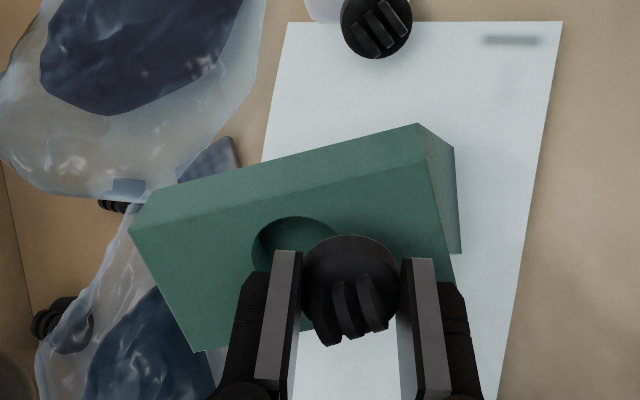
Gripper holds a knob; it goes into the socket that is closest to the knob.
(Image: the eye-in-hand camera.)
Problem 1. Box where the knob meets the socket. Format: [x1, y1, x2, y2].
[220, 110, 510, 400]
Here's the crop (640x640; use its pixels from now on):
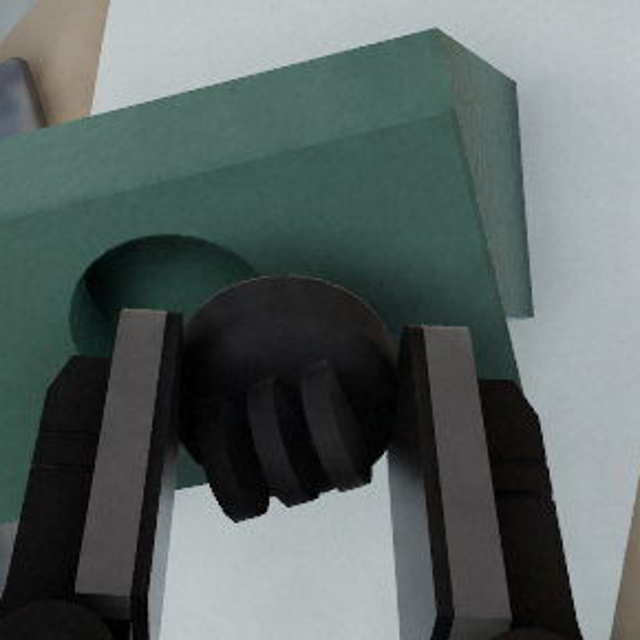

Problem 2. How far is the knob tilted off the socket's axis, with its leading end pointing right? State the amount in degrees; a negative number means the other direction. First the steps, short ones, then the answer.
Leading end at (285, 365)
20 mm back along its center line: (284, 479)
If it were straight, that would be at (282, 478)
The difference has a component of 2.6 px right
At about 9.36 px/mm, that's 2.6 / 9.36 = 0.3 mm
Its back end leans asin(0.3 / 20) = 1° that way, so its leading end points left
Final answer: -1

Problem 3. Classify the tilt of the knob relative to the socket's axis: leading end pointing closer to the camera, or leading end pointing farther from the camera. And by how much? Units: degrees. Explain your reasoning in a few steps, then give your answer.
Leading end at (285, 365)
20 mm back along its center line: (284, 479)
If it were straight, that would be at (282, 478)
The difference has a component of 0.9 px farther from the camera
At about 7.14 px/mm, that's 0.9 / 7.14 = 0.1 mm
Its back end leans asin(0.1 / 20) = 0° that way
Final answer: 0°

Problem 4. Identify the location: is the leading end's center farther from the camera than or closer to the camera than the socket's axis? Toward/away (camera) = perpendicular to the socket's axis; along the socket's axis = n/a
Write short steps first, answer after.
Leading end at (285, 365), socket at (174, 325)
Gap along the axis ≈ 11.9 mm
Pushed straight in, it lands at (286, 309)
Its miss has a component of 26.4 px closer to the camera
Scale that way ≈ 6.35 px/mm
Offset = 26.4 / 6.35 = 4.2 mm
Final answer: closer
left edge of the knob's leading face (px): (173, 355)
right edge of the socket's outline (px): (280, 335)
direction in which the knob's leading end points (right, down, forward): [0.05, -0.50, 0.87]
